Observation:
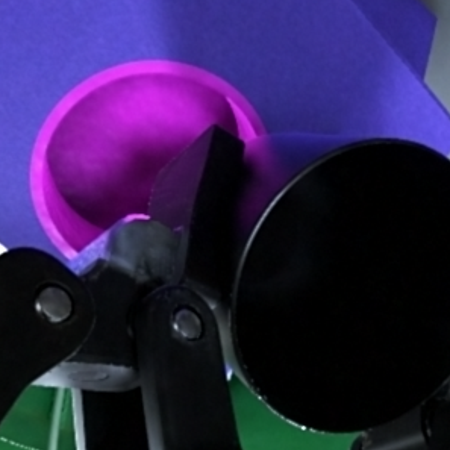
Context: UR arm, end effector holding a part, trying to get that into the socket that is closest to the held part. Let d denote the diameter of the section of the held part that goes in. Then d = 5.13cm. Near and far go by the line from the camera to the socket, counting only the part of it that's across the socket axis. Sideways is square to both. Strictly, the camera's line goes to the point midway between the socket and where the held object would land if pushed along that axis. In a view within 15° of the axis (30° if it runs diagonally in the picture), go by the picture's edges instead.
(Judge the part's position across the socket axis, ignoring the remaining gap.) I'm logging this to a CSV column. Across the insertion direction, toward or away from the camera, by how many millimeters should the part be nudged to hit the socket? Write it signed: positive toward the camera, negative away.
21
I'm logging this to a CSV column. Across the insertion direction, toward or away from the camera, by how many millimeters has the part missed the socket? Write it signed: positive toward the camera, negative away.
-21
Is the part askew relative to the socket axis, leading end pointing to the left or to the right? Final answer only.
Left
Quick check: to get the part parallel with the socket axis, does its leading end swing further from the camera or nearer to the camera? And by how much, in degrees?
11° nearer
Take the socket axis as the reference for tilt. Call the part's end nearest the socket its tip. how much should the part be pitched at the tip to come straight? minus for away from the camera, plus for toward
+11°
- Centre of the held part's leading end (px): (254,235)
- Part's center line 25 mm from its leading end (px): (302,258)
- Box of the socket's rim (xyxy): [41, 72, 263, 278]
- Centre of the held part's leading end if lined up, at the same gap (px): (158,192)
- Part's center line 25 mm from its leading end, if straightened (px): (288,289)
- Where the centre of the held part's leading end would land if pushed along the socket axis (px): (247,225)
